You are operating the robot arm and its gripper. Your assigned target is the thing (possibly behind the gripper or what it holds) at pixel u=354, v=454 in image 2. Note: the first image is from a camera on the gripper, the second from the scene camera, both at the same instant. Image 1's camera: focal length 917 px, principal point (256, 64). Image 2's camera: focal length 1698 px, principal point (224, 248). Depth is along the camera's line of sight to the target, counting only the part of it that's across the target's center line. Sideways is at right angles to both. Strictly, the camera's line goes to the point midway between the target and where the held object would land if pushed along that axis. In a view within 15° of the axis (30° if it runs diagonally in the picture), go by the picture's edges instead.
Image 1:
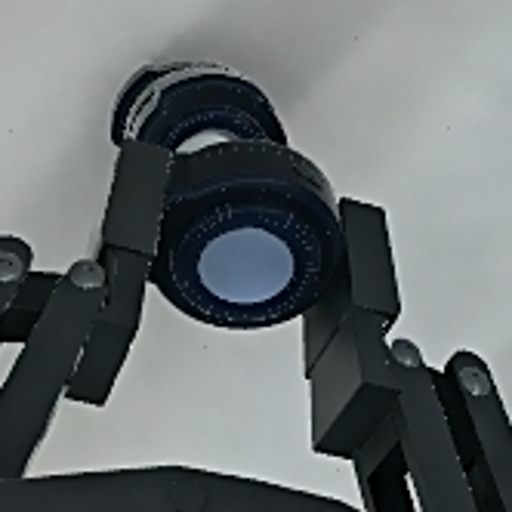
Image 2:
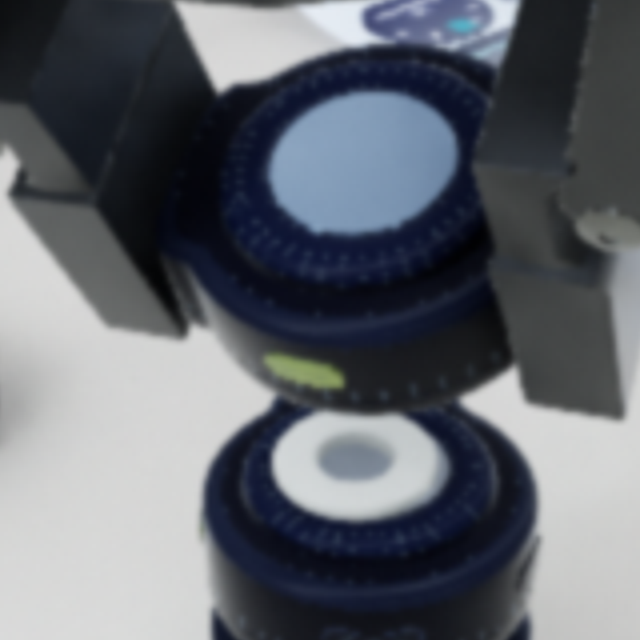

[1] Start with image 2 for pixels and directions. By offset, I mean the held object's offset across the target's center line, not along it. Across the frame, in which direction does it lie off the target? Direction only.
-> right
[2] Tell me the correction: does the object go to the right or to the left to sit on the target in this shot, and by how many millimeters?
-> To the left, 1.9 millimeters
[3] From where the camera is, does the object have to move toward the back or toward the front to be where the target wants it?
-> back
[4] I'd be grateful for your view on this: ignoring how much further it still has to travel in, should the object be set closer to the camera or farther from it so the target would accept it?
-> farther
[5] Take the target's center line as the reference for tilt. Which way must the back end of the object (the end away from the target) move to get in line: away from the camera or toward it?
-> Away from the camera
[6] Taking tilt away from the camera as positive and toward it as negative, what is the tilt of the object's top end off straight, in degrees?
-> -19.4°
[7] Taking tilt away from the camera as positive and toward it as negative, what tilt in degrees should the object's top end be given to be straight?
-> +19.4°
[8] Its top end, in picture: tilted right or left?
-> left
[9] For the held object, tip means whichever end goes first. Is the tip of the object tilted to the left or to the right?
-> The tip is tilted to the right.
